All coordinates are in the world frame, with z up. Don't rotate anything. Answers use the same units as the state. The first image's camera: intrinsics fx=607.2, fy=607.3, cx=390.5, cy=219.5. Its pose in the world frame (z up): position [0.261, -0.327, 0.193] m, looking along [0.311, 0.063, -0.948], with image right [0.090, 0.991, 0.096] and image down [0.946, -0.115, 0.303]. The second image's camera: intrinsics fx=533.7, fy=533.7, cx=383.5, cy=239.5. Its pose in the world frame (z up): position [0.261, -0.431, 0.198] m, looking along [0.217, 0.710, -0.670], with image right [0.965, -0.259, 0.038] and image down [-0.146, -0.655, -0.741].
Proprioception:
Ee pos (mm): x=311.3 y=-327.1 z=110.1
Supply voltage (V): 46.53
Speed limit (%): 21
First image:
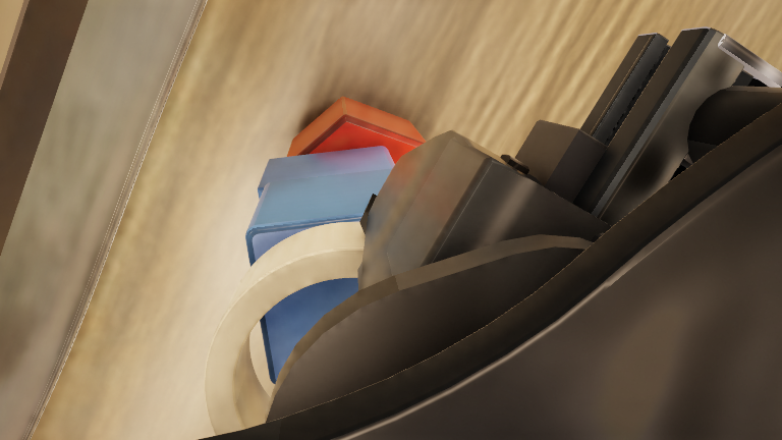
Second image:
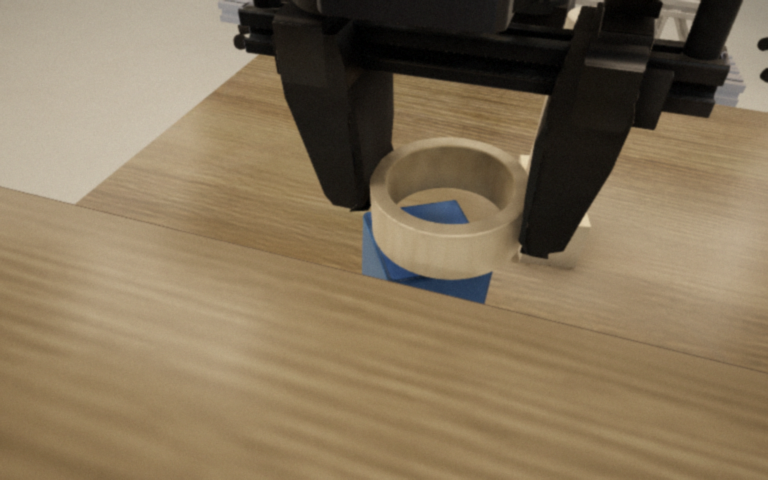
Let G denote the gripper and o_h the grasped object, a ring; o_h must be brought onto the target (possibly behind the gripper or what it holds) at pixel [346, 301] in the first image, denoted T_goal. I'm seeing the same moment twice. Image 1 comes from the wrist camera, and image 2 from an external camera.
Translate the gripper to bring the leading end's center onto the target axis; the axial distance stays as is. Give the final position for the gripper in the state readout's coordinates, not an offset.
x=305.6 y=-327.0 z=110.1
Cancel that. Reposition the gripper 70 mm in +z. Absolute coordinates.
x=311.3 y=-327.1 z=180.1
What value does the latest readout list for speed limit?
21%
